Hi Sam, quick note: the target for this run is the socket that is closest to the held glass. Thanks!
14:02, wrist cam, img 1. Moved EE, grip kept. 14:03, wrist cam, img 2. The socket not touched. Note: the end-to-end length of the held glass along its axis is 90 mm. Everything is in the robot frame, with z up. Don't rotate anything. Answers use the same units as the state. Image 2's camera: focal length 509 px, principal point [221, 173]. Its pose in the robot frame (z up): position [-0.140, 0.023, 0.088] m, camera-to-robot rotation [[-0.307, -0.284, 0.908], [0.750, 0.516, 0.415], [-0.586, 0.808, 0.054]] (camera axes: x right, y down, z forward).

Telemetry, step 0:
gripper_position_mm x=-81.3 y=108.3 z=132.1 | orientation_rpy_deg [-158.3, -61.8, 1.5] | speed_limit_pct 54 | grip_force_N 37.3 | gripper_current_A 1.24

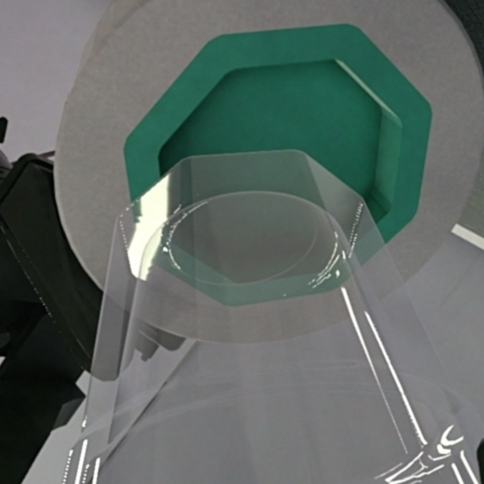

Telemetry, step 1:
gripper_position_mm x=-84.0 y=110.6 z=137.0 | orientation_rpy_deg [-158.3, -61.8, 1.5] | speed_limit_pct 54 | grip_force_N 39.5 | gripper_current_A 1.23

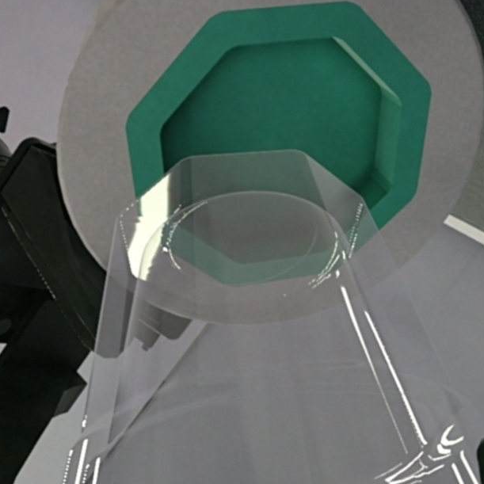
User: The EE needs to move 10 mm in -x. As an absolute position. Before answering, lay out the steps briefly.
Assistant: Now at x=-84.0 y=110.6 z=137.0
Move by x=-10.0 y=0.0 z=0.0
x: -84.0 - 10.0 = -94.0
y: 110.6 + 0.0 = 110.6
z: 137.0 + 0.0 = 137.0
Final answer: x=-94.0 y=110.6 z=137.0

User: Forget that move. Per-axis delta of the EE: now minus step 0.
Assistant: x=-2.7 y=2.3 z=4.9
